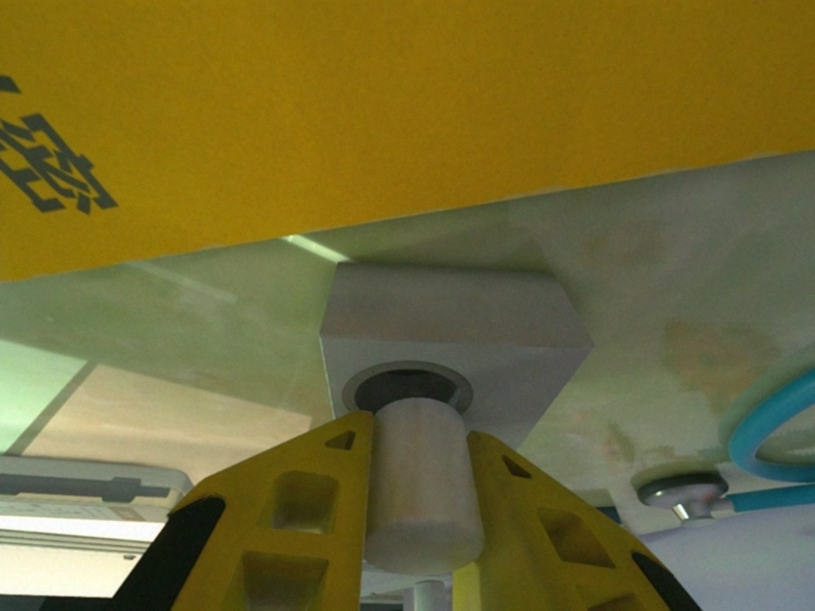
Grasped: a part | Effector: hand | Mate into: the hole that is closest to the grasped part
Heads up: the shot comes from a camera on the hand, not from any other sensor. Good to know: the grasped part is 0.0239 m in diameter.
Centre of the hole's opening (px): [407, 400]
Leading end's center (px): [416, 430]
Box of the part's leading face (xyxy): [369, 398, 463, 457]
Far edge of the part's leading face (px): [416, 457]
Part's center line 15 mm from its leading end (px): [418, 491]
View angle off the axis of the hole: 60°
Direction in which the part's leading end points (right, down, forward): [-0.01, -0.53, 0.85]
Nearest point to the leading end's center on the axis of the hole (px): [407, 412]
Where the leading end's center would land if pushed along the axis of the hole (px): [416, 418]
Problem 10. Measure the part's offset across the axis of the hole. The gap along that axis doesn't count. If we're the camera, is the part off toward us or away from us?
away from us
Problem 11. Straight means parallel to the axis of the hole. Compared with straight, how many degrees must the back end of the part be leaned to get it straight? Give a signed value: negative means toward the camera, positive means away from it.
+11°
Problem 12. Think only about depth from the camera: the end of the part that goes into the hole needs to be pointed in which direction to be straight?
Toward the camera
